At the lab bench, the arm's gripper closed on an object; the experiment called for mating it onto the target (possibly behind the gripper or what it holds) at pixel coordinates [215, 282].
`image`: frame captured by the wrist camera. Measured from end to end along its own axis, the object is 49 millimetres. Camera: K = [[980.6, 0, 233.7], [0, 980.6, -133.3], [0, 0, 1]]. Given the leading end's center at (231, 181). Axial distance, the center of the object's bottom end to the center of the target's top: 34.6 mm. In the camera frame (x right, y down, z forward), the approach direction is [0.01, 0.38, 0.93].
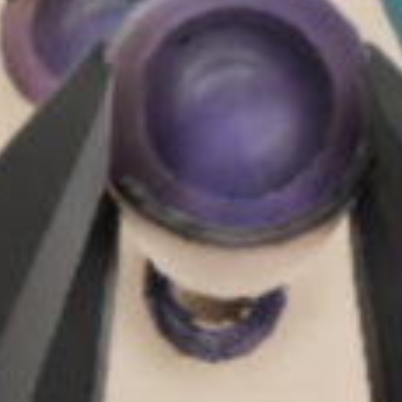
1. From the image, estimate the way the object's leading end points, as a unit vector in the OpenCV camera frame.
[-0.01, 0.48, 0.88]
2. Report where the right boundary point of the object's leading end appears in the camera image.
(339, 182)
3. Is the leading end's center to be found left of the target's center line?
No
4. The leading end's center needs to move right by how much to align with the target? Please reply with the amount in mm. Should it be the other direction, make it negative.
-3.0
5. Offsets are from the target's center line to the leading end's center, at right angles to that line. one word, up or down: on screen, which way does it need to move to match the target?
down
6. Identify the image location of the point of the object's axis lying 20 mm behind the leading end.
(233, 150)
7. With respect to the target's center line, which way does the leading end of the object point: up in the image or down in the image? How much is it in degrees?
Down, 6 deg
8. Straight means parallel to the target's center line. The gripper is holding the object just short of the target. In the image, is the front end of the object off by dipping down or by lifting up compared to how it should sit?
down
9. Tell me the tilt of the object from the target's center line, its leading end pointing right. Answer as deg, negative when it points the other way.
-1
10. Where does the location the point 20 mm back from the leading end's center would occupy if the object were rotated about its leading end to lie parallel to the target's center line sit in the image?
(230, 168)
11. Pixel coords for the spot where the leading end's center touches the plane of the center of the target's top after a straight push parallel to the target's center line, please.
(232, 198)
